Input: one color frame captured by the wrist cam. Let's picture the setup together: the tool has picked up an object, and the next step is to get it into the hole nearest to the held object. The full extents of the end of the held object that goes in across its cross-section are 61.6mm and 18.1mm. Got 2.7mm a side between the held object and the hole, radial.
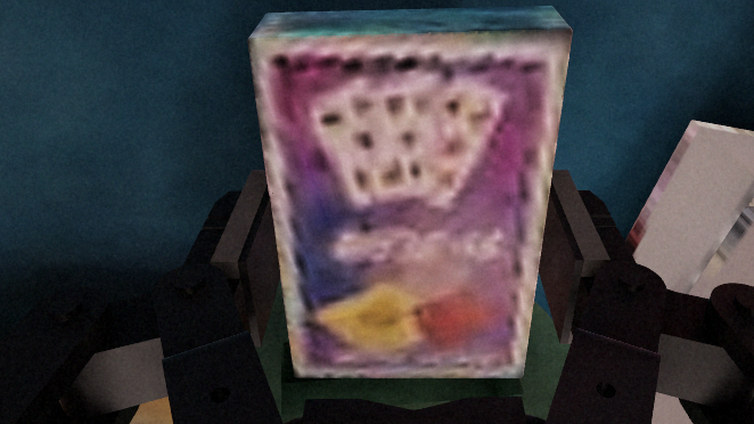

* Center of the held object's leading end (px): (410,355)
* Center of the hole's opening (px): (402,367)
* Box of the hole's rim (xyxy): [280, 329, 525, 415]
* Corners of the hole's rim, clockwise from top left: (281,342), (500,329), (525,393), (280,415)
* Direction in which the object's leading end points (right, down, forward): [-0.01, 0.87, 0.50]
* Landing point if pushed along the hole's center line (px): (408,367)
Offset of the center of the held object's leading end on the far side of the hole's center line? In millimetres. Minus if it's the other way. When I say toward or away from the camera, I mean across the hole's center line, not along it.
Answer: 0.4
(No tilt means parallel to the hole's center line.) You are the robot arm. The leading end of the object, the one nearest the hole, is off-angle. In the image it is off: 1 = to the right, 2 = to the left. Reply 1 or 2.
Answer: 1
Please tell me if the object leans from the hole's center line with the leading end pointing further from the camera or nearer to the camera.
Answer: Nearer
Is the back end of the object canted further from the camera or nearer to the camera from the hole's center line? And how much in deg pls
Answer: Further, 3°
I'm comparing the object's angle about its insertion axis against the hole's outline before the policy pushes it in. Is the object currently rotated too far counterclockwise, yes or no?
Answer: No.
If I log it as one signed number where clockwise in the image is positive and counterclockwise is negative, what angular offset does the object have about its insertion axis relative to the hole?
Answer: 10°
